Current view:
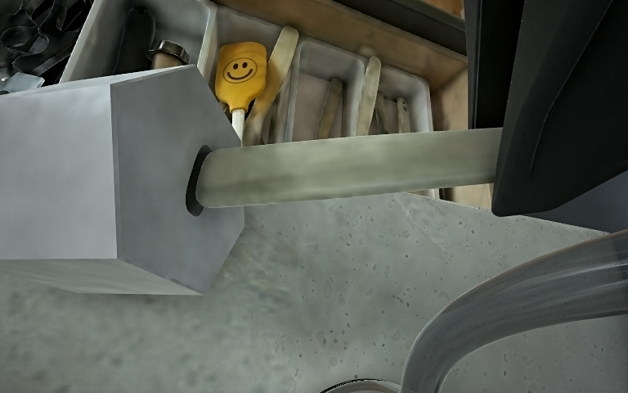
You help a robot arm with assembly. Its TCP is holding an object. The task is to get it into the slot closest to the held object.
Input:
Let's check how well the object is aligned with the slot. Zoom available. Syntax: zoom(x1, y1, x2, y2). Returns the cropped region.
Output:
zoom(170, 40, 460, 330)
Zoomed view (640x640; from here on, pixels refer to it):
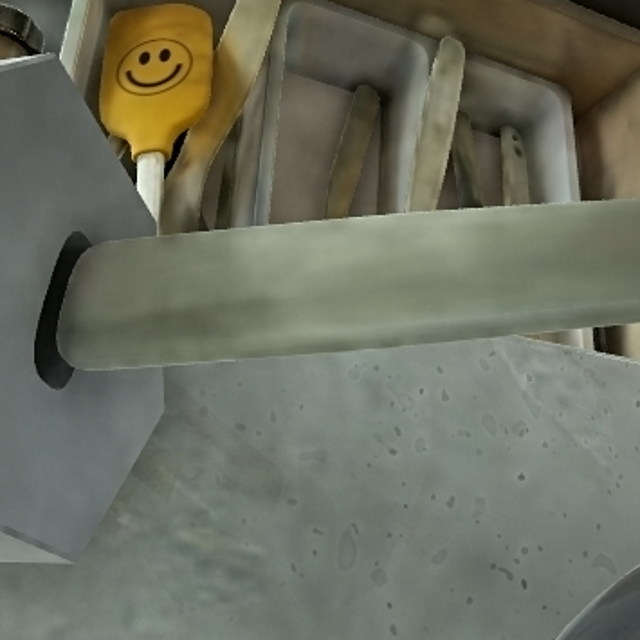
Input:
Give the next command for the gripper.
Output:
It's lined up and straight, so slide it straight in.
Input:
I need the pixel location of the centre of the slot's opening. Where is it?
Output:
(69, 307)
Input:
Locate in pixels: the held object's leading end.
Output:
(72, 306)
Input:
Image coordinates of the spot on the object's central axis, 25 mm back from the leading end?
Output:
(265, 289)
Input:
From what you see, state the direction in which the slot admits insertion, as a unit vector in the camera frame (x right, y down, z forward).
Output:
[-0.98, 0.04, 0.18]
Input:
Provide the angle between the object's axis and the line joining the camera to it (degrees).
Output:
59.0
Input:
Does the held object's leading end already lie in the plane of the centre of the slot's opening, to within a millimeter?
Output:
Yes
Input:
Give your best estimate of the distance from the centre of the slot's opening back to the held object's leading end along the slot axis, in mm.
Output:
0.3
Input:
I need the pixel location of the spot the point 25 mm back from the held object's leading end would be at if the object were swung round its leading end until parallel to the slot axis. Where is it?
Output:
(265, 294)
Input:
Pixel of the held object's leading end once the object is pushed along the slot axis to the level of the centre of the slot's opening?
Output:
(70, 306)
